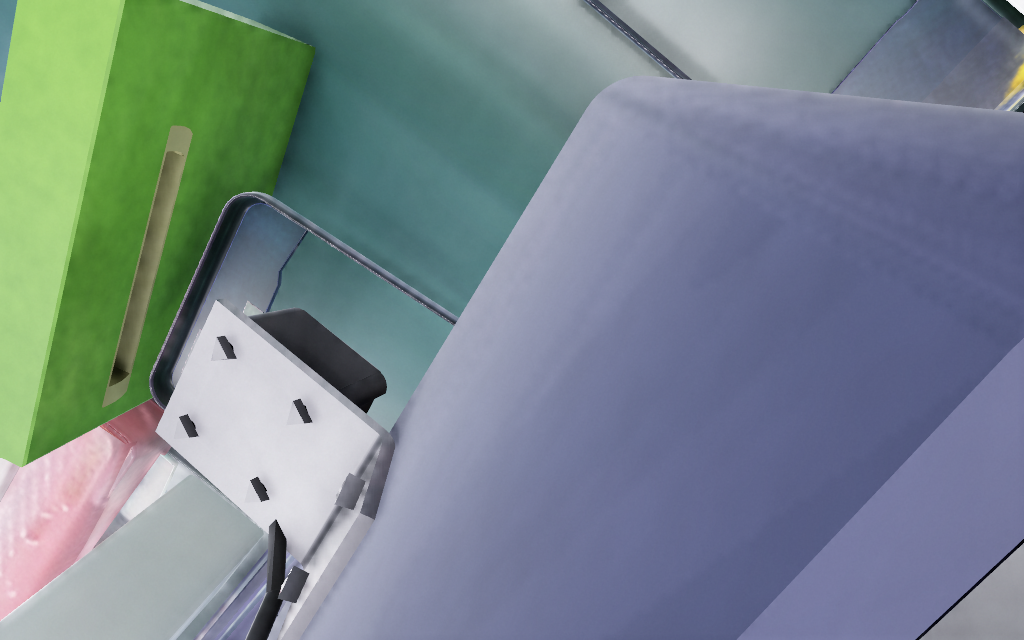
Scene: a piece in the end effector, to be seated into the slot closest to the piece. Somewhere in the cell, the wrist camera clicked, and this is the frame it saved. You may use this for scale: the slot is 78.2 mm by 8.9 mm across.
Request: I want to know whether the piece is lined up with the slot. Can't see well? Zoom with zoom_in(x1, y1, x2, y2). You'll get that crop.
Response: zoom_in(40, 0, 510, 470)
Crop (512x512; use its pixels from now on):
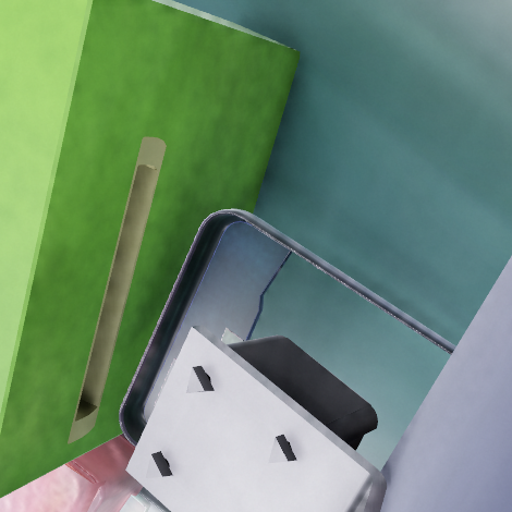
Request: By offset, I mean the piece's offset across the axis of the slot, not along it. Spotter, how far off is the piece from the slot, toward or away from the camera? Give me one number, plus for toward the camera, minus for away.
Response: +3.8 mm
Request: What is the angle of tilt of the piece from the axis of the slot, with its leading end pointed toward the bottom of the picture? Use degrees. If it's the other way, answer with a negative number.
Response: -8
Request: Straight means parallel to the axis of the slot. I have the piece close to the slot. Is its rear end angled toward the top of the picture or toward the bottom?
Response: Bottom
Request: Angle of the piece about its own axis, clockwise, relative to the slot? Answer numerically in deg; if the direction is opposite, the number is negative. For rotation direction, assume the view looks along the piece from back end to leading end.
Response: -1
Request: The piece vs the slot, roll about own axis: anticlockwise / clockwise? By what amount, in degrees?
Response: 1° anticlockwise
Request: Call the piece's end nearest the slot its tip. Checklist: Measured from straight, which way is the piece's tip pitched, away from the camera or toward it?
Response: The tip is pitched 2° toward the camera.
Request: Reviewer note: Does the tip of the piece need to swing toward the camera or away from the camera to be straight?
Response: The tip needs to swing 2° away from the camera.
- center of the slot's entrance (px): (115, 297)
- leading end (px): (166, 317)
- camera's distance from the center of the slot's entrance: 23.0 cm
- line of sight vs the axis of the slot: 60°
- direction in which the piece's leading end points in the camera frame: [-0.84, -0.54, 0.02]
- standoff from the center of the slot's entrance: 17.2 mm
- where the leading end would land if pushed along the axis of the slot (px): (110, 291)
